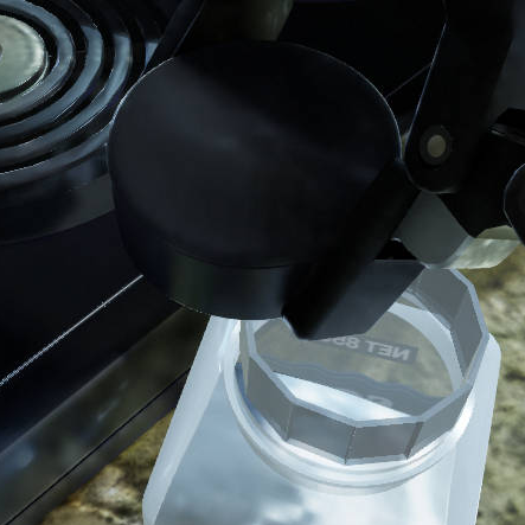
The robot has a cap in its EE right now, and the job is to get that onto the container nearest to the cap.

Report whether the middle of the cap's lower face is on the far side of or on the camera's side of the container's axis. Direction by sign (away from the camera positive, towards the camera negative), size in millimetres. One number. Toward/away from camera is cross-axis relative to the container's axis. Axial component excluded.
19.2

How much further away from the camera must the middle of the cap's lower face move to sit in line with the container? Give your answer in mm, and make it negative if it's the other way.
-19.2

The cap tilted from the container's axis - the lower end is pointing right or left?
Right

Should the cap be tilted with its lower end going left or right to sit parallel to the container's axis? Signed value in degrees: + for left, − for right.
3

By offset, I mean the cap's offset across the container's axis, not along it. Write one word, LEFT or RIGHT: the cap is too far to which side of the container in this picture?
LEFT

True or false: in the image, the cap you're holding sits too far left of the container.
True

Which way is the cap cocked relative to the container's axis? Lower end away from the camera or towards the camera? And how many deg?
3 degrees away
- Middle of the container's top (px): (366, 318)
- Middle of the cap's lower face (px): (254, 207)
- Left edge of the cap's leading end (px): (120, 189)
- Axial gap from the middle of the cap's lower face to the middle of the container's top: 5.4 mm
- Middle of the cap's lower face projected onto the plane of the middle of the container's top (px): (252, 225)
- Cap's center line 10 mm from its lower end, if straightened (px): (256, 172)
